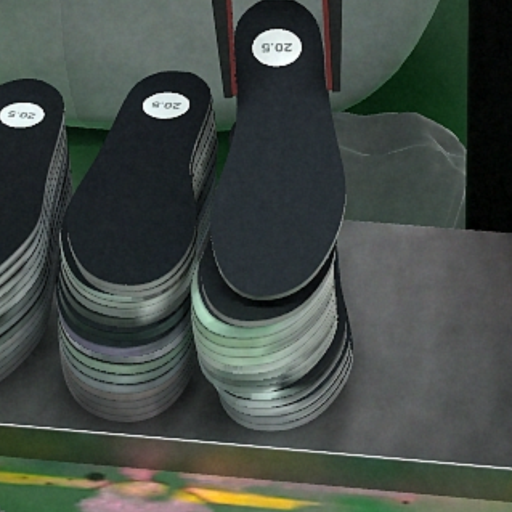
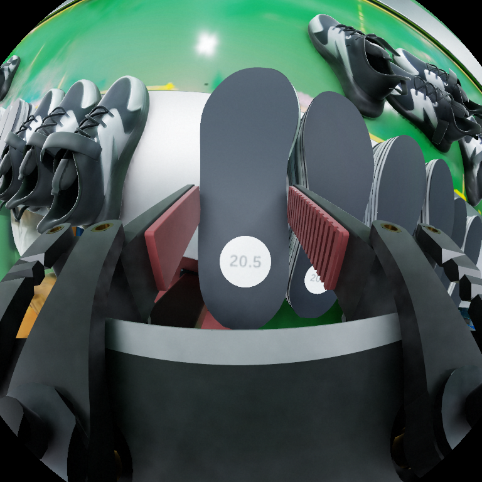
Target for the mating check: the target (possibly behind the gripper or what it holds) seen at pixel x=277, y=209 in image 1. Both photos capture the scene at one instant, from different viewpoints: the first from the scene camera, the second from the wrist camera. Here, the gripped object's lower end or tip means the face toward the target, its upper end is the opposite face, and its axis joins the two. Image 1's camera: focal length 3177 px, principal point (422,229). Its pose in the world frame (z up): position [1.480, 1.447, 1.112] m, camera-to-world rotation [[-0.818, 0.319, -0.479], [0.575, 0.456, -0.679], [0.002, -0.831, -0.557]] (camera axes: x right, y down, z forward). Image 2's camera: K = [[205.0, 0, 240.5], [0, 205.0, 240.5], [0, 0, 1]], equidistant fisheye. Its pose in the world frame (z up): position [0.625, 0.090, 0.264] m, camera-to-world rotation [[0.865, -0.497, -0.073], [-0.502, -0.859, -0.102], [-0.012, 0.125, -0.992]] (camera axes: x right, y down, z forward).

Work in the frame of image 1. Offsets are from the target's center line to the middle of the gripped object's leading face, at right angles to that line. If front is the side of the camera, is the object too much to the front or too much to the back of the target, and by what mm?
Too much to the back, 5.3 mm.

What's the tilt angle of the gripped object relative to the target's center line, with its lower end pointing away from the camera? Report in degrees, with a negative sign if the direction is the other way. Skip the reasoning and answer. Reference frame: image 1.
18

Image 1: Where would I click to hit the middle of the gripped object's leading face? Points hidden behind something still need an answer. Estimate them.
(285,146)

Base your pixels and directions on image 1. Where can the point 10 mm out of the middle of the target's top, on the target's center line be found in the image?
(277,194)

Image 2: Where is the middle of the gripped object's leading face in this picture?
(243,154)

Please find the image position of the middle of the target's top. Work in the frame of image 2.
(250,161)

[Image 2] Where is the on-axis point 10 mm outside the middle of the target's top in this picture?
(250,158)

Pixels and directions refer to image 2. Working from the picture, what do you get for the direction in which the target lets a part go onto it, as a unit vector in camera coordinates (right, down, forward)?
[0.01, -0.13, 0.99]

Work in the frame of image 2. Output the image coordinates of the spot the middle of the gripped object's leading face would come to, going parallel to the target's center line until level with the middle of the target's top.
(243,167)

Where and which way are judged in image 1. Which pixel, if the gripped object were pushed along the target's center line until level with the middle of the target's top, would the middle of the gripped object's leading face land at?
(287,203)
